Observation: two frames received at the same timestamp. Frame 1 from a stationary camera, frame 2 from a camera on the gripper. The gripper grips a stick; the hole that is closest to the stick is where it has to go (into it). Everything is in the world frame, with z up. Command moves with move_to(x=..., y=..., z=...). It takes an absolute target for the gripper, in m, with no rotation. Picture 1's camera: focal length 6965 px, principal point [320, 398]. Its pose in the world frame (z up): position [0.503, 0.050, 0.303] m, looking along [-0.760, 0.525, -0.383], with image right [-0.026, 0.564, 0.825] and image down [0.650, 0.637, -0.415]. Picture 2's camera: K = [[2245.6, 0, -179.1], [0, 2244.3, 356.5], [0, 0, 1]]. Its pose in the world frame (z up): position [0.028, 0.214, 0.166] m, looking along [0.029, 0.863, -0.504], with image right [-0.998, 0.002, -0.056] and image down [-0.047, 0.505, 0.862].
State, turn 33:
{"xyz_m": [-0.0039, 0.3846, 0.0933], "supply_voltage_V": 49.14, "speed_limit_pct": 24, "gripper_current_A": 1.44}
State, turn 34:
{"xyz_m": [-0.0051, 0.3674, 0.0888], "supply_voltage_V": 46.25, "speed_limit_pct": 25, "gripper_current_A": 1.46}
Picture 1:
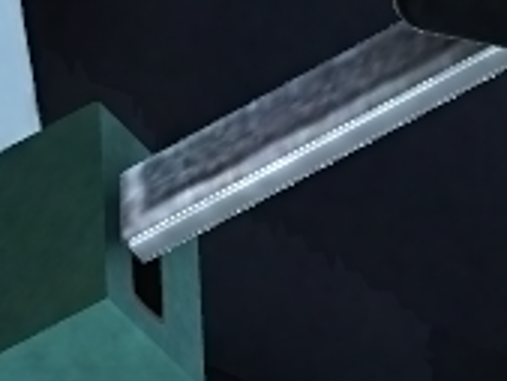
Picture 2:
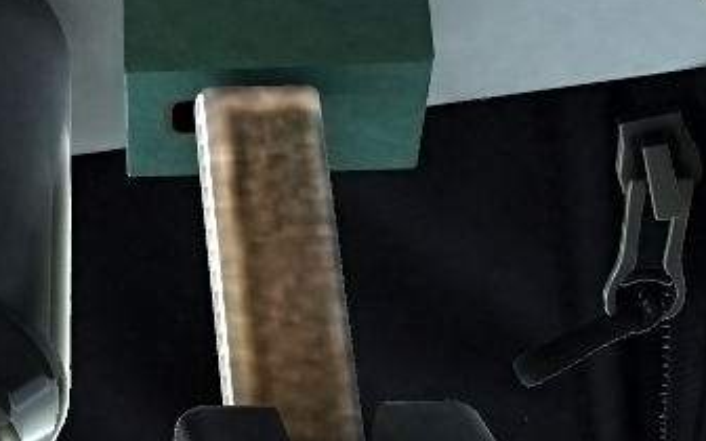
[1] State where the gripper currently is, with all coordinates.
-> [-0.0051, 0.3674, 0.0888]
